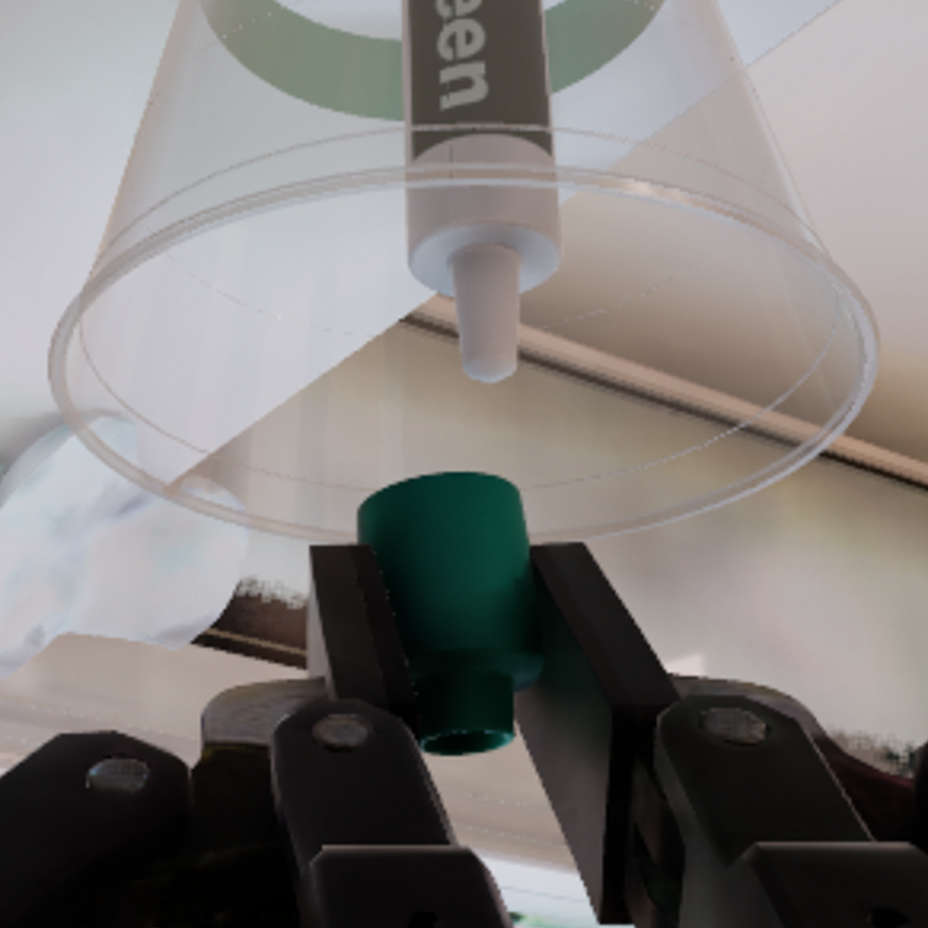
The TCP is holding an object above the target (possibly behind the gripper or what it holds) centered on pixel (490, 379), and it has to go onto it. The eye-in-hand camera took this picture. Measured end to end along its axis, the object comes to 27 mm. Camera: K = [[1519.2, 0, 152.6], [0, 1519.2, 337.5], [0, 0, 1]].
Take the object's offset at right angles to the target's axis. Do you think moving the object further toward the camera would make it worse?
No

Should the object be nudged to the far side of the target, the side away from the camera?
No

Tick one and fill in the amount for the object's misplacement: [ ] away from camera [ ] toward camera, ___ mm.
Away from camera, 5.0 mm

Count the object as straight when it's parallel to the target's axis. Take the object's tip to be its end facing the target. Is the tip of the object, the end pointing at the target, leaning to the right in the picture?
No

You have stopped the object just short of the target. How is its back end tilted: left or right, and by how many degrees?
Right, 4.4°

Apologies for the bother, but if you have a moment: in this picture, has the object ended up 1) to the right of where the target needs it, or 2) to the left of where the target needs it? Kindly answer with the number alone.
2

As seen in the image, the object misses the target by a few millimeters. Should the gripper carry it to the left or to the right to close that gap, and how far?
To the right, 6.4 mm
